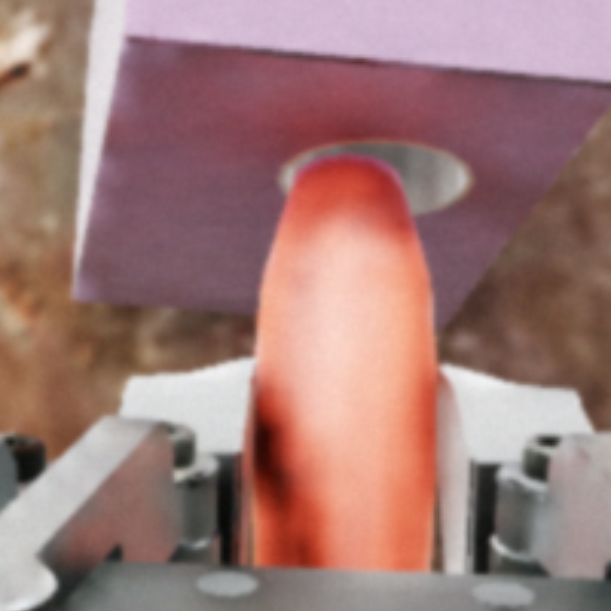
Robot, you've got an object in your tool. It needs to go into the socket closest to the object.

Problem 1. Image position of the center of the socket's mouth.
[375, 180]
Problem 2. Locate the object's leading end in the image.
[347, 183]
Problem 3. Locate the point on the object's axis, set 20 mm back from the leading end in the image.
[345, 321]
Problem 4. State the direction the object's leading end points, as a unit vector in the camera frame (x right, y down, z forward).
[0.05, -0.85, 0.52]
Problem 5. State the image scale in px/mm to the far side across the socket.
3.0
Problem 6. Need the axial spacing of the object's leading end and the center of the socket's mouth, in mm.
6.0
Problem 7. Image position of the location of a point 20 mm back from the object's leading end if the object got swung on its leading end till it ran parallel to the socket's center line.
[345, 331]
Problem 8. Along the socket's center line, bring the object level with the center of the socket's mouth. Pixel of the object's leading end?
[347, 140]
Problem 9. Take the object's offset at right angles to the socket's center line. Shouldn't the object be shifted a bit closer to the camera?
No
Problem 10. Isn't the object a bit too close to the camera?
Yes
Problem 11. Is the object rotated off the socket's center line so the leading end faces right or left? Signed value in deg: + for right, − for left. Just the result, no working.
0.0
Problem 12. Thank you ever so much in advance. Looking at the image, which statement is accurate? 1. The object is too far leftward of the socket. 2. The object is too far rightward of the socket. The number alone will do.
1
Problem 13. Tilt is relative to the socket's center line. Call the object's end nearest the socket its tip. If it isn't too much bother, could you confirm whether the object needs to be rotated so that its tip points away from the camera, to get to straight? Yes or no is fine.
No
